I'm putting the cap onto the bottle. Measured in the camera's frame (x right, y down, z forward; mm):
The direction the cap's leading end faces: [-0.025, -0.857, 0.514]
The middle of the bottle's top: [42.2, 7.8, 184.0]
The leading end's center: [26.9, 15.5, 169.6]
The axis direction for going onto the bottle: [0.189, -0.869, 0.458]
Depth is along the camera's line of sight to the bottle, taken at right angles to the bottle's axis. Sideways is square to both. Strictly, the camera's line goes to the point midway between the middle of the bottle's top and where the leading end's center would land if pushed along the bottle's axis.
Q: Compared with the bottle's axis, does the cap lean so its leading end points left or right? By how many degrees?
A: 13 deg left
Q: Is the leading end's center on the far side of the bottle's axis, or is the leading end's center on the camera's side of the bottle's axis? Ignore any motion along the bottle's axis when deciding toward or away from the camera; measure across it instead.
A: camera's side
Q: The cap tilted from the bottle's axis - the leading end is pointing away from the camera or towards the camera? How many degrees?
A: 2 deg away
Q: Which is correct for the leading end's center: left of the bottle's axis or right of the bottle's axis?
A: left
